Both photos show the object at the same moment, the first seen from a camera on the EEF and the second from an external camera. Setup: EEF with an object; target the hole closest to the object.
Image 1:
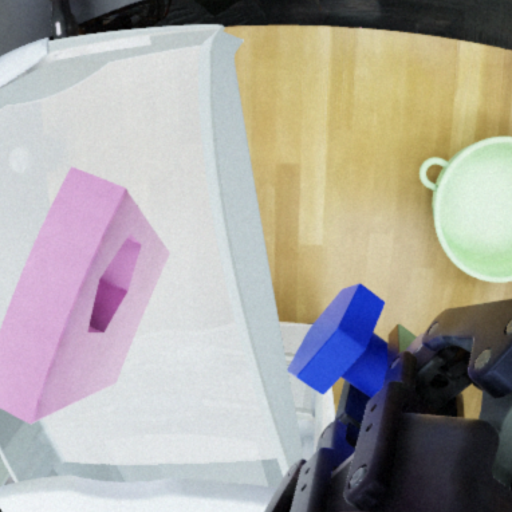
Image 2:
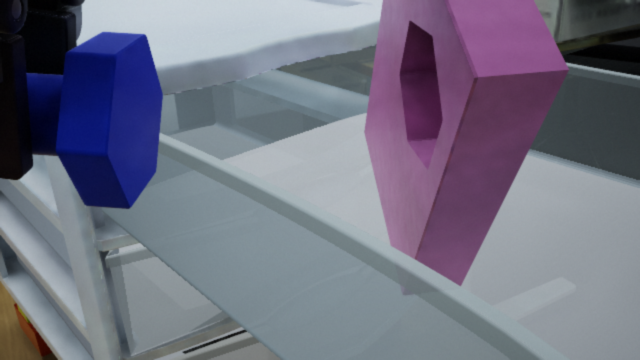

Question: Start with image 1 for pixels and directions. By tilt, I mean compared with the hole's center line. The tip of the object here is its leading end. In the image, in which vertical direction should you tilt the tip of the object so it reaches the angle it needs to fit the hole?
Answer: Down

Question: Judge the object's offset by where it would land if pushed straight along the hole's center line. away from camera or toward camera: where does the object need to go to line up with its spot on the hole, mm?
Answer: away from camera, 17.1 mm

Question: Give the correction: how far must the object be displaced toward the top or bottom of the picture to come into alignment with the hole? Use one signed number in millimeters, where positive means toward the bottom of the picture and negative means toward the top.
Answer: +17.5 mm
